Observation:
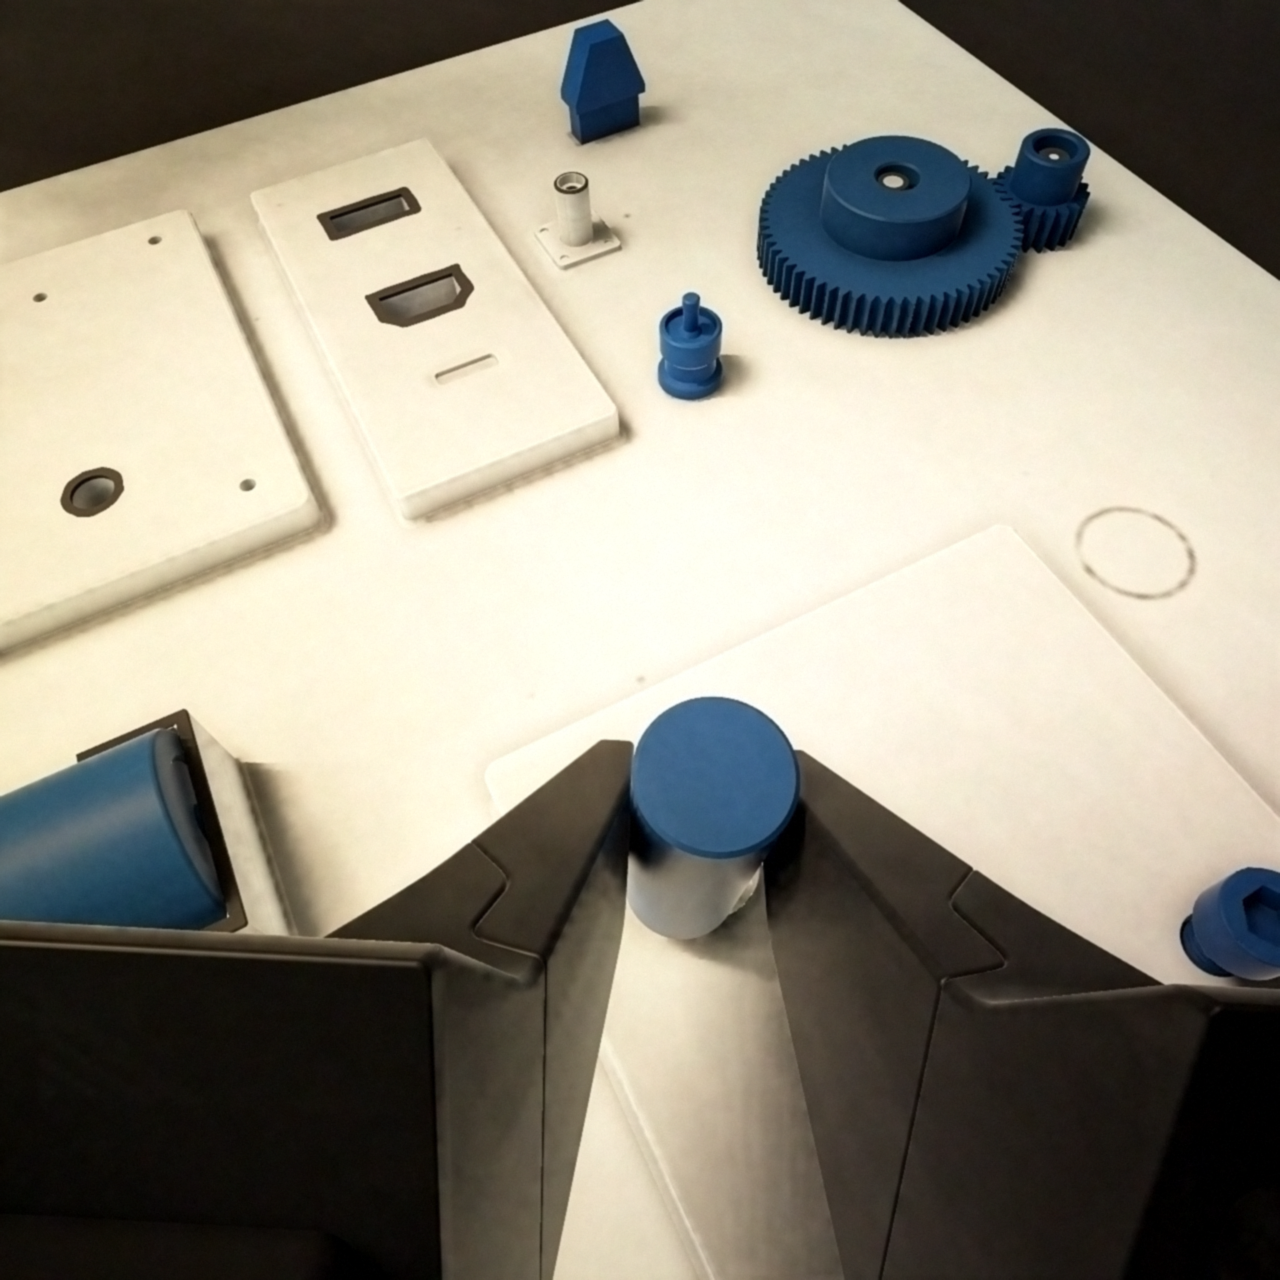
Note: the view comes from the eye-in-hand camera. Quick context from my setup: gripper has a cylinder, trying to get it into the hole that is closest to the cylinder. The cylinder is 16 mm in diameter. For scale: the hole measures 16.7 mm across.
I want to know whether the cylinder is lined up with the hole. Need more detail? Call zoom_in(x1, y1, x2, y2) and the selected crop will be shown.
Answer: zoom_in(370, 570, 870, 1070)
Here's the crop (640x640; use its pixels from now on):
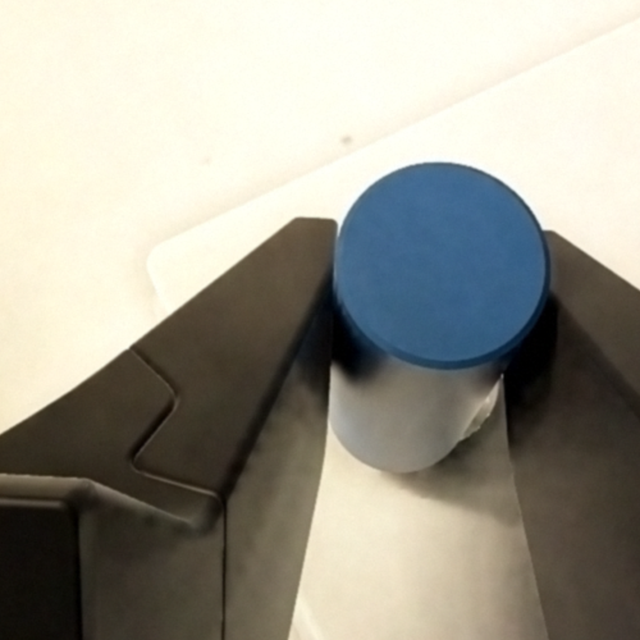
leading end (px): (397, 398)
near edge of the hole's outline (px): (424, 447)
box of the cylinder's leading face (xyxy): [325, 327, 469, 473]
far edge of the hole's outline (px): (428, 307)
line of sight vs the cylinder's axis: 12°
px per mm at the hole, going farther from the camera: 8.3
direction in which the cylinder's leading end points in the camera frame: [-0.03, 0.44, 0.90]
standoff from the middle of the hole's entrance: 7.5 mm
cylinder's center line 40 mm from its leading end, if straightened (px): (397, 255)
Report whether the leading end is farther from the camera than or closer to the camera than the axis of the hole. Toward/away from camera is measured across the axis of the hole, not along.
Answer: closer
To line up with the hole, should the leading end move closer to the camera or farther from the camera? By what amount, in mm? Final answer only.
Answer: farther, 5.1 mm
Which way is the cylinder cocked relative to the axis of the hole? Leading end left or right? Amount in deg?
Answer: left, 4°
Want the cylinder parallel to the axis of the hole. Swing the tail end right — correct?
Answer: no
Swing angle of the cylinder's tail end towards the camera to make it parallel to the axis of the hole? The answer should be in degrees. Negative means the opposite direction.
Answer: -5
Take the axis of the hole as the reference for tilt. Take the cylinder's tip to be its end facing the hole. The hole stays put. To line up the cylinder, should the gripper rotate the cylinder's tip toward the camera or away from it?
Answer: Rotate the tip 5° toward the camera.
